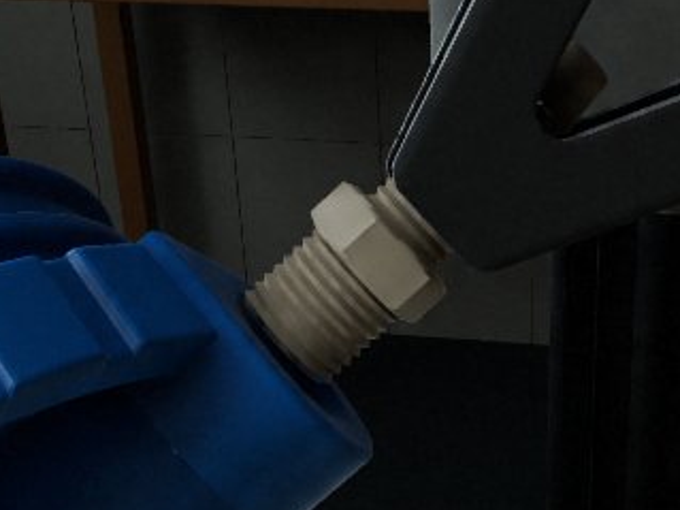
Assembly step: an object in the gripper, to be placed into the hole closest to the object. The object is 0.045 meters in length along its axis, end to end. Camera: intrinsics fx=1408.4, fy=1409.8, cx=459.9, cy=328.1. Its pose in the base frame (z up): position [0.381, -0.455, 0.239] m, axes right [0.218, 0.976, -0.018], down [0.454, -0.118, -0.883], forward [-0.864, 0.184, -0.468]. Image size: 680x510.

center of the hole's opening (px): (292, 357)
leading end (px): (283, 340)
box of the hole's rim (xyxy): [239, 297, 344, 417]
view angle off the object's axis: 82°
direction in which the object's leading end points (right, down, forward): [-0.74, 0.67, 0.04]
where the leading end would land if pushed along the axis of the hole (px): (278, 345)
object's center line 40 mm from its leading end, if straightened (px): (567, 97)
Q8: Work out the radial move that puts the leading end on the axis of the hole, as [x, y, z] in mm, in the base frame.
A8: [-1.1, 1.5, -2.3]
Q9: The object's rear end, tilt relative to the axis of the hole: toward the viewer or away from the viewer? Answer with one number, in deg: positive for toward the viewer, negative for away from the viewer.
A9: -1
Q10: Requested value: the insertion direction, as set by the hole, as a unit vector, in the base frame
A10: [0.09, -0.81, -0.58]
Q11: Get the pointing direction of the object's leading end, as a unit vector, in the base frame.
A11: [0.11, -0.79, -0.60]
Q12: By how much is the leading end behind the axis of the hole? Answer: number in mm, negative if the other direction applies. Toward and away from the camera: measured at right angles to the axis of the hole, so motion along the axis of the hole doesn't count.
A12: -2
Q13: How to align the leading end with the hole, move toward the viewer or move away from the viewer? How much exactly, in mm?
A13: away, 2 mm
